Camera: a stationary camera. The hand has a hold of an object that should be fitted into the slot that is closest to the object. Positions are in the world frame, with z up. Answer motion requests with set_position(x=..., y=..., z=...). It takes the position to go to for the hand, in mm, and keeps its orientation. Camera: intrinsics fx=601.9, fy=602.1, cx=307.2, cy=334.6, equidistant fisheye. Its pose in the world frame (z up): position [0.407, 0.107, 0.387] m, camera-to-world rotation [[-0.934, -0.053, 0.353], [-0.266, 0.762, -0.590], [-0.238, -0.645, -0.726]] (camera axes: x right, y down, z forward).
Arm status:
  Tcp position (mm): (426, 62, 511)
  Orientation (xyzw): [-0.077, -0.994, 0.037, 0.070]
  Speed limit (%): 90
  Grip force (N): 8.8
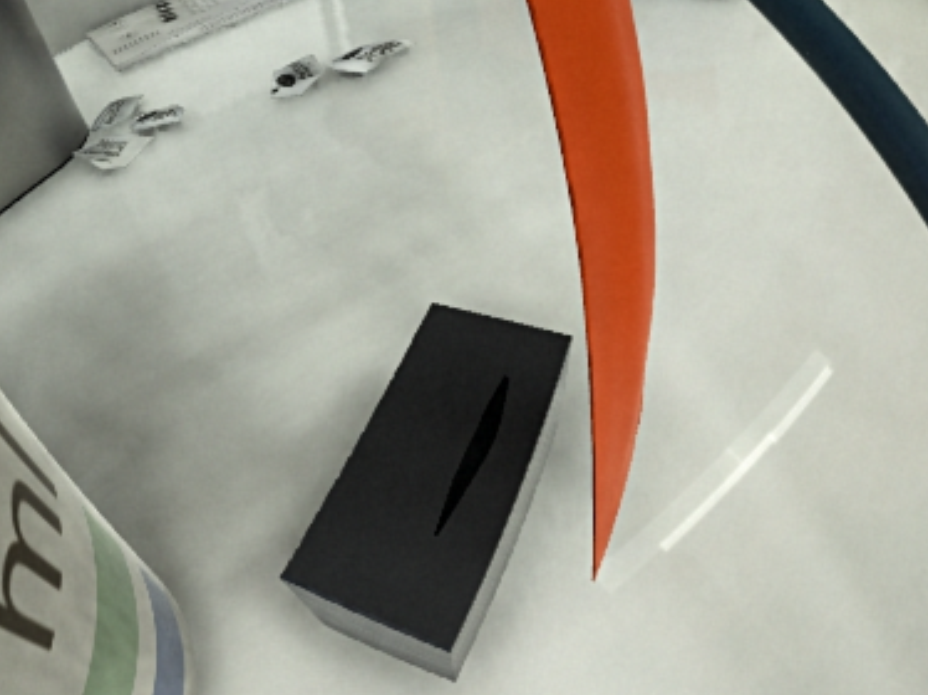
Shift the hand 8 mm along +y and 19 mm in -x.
set_position(x=407, y=70, z=511)
